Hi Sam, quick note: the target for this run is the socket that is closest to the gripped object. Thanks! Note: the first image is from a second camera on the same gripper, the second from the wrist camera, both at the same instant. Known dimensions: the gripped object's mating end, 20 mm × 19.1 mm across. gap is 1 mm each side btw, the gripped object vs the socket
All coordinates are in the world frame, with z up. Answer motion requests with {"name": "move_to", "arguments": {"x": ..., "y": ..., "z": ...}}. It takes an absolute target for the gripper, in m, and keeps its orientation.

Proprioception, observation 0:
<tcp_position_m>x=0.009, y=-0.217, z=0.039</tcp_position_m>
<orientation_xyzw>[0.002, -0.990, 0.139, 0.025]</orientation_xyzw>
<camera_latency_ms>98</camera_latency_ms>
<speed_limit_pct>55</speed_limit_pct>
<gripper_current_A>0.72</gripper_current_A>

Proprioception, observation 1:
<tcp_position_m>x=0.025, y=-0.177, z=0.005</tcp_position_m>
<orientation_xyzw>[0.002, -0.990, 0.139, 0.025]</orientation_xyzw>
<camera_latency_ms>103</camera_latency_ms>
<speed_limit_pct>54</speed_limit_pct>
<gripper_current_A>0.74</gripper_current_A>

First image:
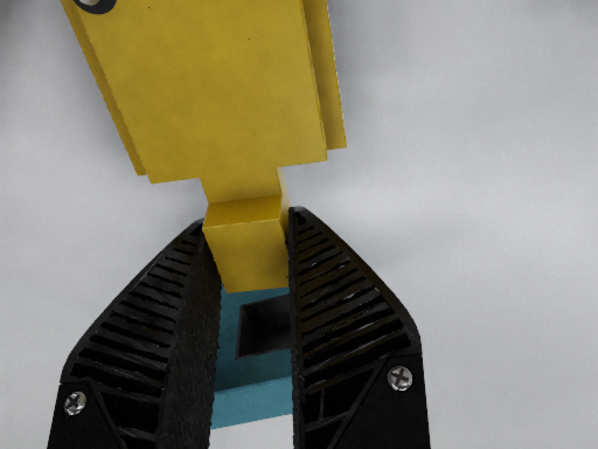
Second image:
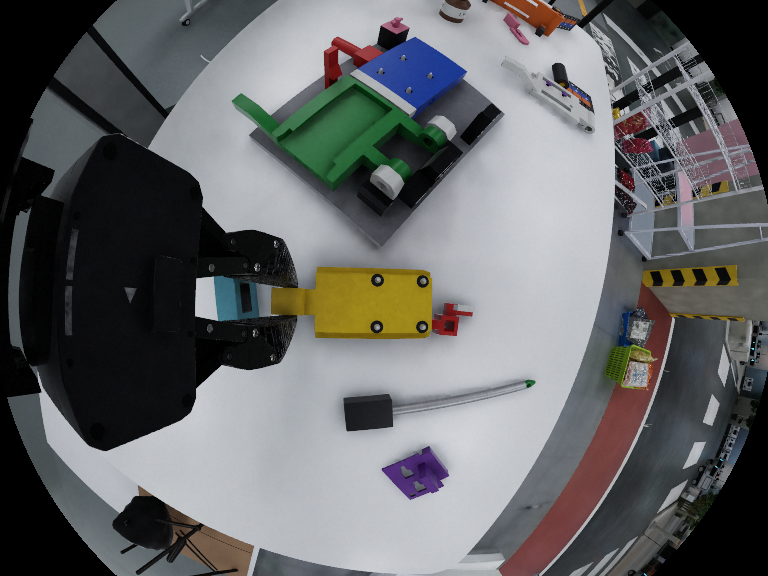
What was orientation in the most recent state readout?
[0.002, -0.990, 0.139, 0.025]
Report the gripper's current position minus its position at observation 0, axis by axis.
x=0.016, y=0.040, z=-0.034
